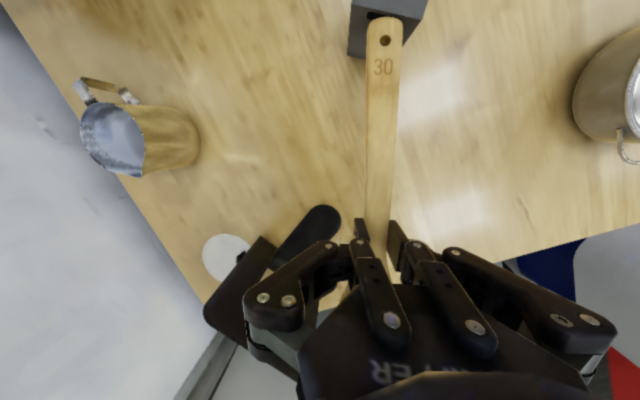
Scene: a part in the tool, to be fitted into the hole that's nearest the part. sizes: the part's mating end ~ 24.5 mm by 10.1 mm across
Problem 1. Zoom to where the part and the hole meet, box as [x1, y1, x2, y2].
[290, 0, 460, 170]
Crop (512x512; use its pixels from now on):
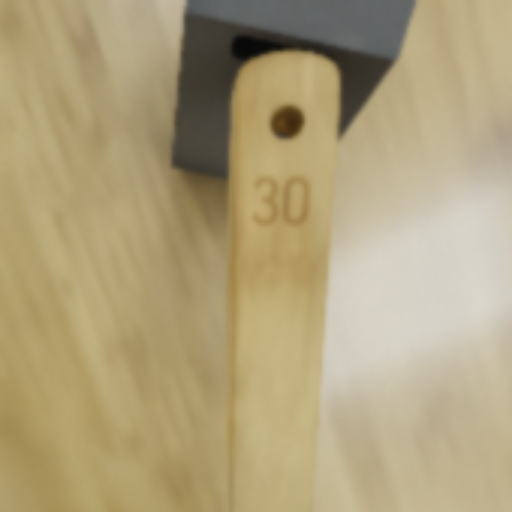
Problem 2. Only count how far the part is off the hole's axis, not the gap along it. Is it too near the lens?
Yes
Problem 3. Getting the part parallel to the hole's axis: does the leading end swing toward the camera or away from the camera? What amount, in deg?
toward, 12 degrees
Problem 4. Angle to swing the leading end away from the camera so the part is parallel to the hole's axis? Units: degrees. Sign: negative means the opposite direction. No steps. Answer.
-12
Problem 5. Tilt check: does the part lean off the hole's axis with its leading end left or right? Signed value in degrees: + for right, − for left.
-13
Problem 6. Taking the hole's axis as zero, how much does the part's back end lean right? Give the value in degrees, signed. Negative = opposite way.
13
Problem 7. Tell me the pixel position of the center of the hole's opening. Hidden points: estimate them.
[282, 56]
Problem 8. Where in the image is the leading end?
[285, 60]
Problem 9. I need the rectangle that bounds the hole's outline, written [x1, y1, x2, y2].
[229, 33, 338, 78]
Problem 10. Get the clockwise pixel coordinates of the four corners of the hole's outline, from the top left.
[234, 33], [338, 56], [326, 78], [229, 56]
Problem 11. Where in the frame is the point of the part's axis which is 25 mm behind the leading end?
[280, 169]
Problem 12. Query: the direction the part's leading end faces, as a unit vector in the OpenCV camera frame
[0.03, -1.00, -0.08]
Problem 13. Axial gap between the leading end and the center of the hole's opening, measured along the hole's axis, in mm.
2.3 mm
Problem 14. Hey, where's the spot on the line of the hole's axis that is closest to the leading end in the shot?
[279, 67]
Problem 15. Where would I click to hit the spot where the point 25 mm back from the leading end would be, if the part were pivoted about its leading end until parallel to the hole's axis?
[254, 177]
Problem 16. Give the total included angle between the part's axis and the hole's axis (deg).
18 degrees
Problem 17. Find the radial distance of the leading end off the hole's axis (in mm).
3.9 mm
